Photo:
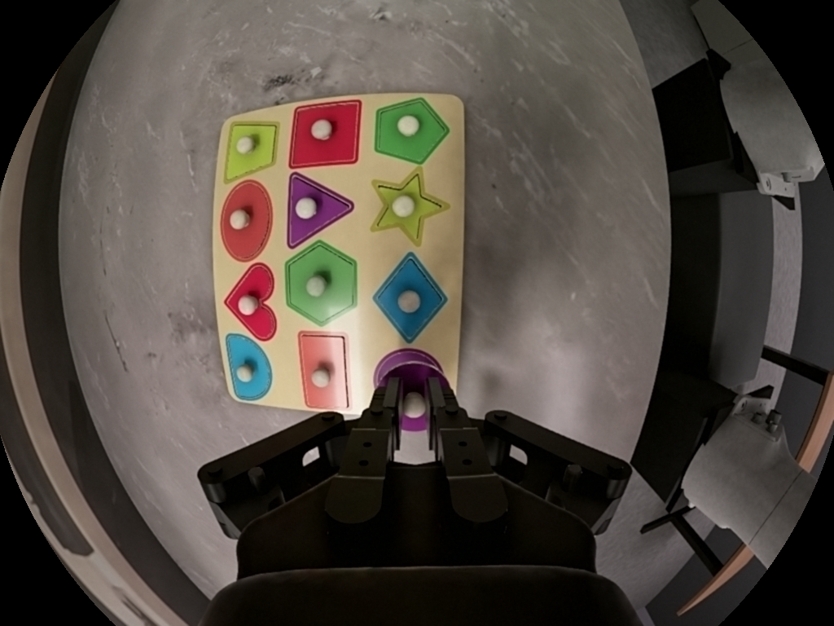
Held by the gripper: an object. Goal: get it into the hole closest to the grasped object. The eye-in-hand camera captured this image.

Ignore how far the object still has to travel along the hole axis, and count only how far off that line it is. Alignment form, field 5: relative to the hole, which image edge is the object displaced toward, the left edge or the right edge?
Right edge
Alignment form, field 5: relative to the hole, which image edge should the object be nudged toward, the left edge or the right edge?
Left edge
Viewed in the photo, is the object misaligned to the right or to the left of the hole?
Right
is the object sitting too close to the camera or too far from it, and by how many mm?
too close to the camera, 8 mm
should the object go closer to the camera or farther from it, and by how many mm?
farther from the camera, 8 mm
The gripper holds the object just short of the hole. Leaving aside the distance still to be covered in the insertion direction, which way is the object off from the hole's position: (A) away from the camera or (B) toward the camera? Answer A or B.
B
